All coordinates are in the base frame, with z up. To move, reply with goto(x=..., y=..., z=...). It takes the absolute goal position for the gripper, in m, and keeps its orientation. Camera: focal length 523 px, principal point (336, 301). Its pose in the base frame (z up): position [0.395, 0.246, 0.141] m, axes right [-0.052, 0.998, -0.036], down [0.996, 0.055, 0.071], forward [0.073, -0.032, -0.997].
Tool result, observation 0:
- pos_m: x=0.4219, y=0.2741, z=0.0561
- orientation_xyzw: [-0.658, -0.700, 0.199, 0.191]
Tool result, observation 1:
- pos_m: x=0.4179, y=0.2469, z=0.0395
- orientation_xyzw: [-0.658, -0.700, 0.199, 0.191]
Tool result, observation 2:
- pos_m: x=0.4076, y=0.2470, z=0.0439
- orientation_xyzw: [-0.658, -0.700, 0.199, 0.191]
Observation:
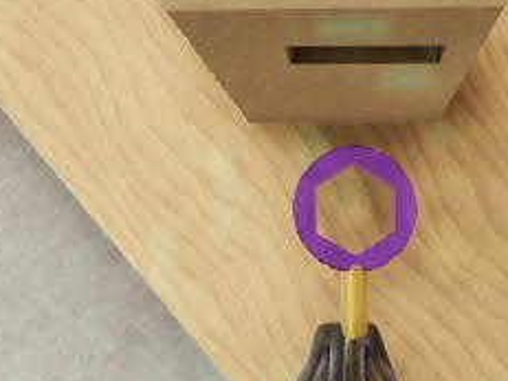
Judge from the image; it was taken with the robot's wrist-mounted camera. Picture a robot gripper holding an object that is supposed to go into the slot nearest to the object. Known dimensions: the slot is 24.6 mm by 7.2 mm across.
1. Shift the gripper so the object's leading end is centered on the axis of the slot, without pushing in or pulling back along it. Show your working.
Now at x=0.4076, y=0.2470, z=0.0439
Move by x=-0.0001, y=0.0016, z=0.0092
x: 0.4076 - 0.0001 = 0.4075
y: 0.2470 + 0.0016 = 0.2486
z: 0.0439 + 0.0092 = 0.0531
Answer: goto(x=0.4075, y=0.2486, z=0.0531)

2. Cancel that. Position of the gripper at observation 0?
x=0.4219, y=0.2741, z=0.0561
